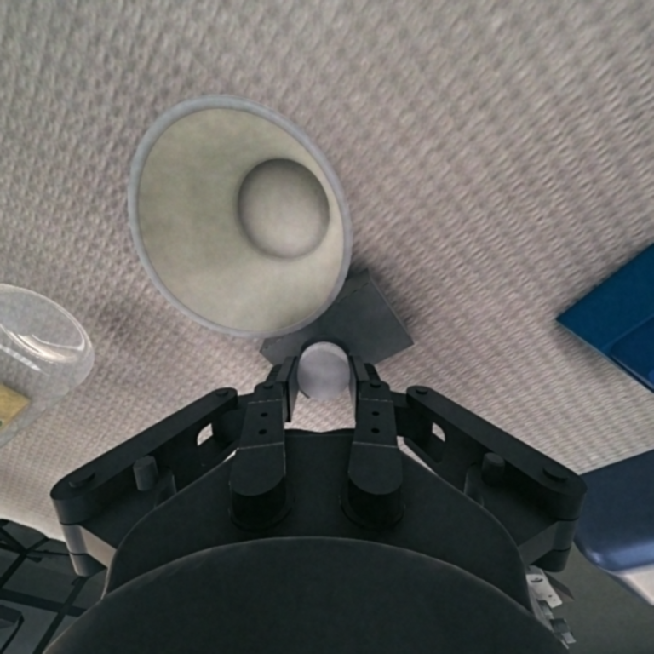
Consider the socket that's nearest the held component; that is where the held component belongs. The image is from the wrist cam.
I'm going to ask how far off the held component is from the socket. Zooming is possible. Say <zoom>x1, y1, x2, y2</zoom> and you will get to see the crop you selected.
<zoom>260, 310, 360, 410</zoom>
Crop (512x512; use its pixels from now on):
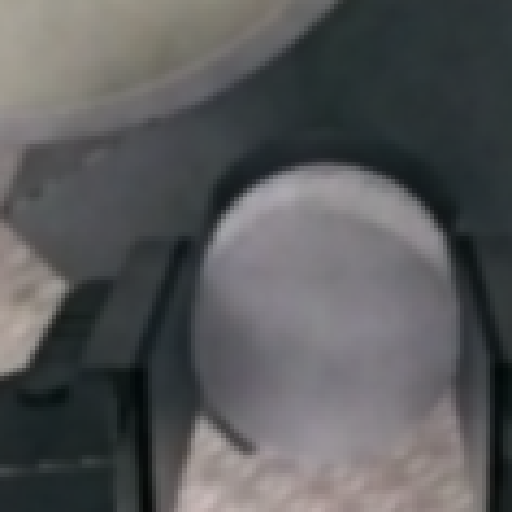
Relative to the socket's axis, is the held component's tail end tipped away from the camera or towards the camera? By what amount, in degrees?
Towards, 19°
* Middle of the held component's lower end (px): [327, 285]
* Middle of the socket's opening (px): [332, 240]
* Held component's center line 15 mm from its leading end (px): [325, 332]
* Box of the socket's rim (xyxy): [201, 129, 463, 341]
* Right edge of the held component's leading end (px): [453, 295]
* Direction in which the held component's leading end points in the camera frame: [0.01, -0.21, 0.98]
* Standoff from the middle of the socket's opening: 8.8 mm
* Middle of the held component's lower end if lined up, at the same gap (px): [329, 283]
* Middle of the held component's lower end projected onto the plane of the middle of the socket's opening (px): [331, 243]
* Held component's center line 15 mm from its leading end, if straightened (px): [320, 368]
